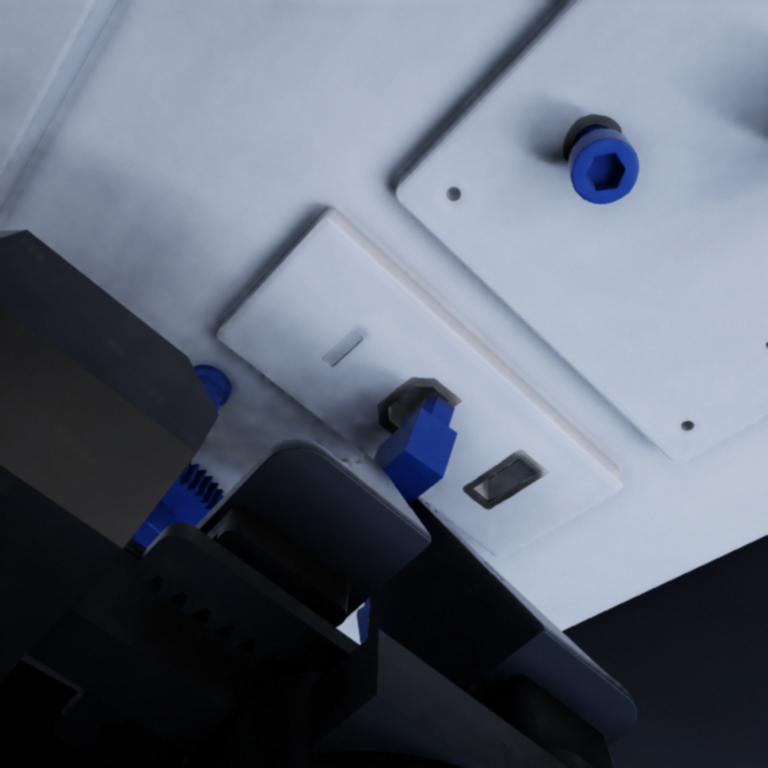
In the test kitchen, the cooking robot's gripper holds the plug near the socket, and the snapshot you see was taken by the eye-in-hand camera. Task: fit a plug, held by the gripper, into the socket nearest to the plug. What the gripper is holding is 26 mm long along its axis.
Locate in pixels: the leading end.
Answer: [426, 415]
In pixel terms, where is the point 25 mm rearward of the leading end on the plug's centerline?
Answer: [402, 479]
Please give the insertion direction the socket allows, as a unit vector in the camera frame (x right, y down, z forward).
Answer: [0.14, -0.56, 0.82]
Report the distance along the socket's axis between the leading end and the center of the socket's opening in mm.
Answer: 2.9 mm
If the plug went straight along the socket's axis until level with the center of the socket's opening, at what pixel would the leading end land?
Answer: [427, 409]
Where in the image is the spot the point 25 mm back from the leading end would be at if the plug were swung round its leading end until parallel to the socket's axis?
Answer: [417, 475]
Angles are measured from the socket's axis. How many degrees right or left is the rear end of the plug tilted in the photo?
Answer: 8° left.
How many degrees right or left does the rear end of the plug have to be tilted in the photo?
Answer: 8° right.
